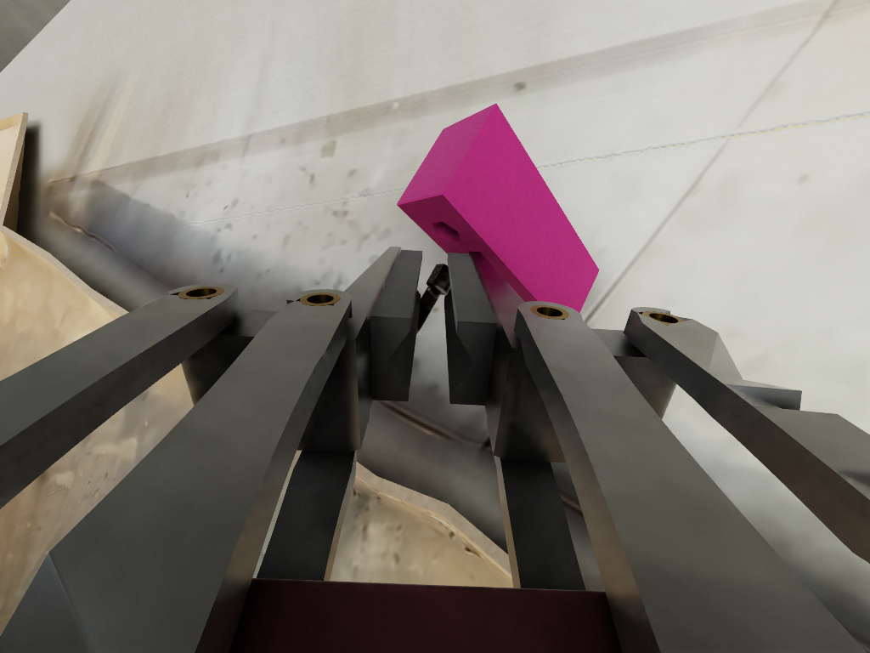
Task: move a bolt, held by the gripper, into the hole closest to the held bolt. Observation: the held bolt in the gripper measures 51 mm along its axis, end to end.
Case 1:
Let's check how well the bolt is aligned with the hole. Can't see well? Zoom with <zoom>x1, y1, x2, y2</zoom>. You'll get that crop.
<zoom>360, 200, 510, 350</zoom>
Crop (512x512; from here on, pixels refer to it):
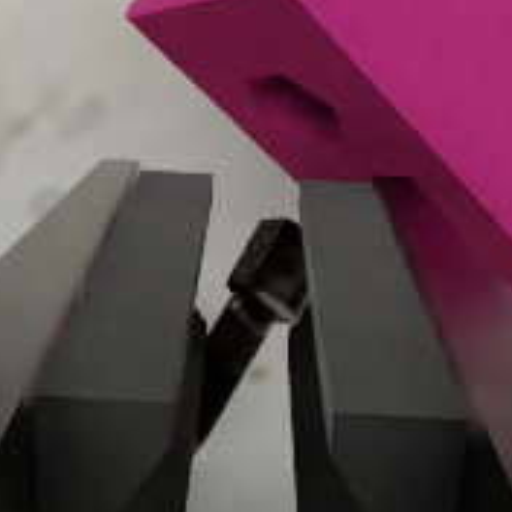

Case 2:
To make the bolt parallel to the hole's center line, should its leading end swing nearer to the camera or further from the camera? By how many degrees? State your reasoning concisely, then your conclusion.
Leading end at (297, 239)
20 mm back along its center line: (210, 393)
If it were straight, that would be at (208, 395)
The difference has a component of 2.0 px nearer to the camera
At about 1.79 px/mm, that's 2.0 / 1.79 = 1.1 mm
Its rear end leans asin(1.1 / 20) = 3° that way, so its leading end points further from the camera
=> nearer, 3 deg

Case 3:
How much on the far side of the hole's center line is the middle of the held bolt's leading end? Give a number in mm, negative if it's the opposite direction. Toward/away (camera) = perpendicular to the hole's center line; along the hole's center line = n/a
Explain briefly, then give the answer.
Leading end at (297, 239), hole at (296, 110)
Gap along the axis ≈ 12.2 mm
Pushed straight in, it lands at (348, 148)
Its miss has a component of 5.6 px further from the camera
Scale that way ≈ 3.92 px/mm
Offset = 5.6 / 3.92 = 1.4 mm
=> 1.4

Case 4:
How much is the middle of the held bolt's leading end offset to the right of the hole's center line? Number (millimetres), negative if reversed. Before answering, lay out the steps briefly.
Leading end at (297, 239), hole at (296, 110)
Gap along the axis ≈ 12.2 mm
Pushed straight in, it lands at (348, 148)
Its miss has a component of 63.9 px to the right
Scale that way ≈ 9.1 px/mm
Offset = 63.9 / 9.1 = 7.0 mm
=> 7.0
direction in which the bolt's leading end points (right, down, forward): [0.46, -0.86, 0.23]
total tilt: 3 deg
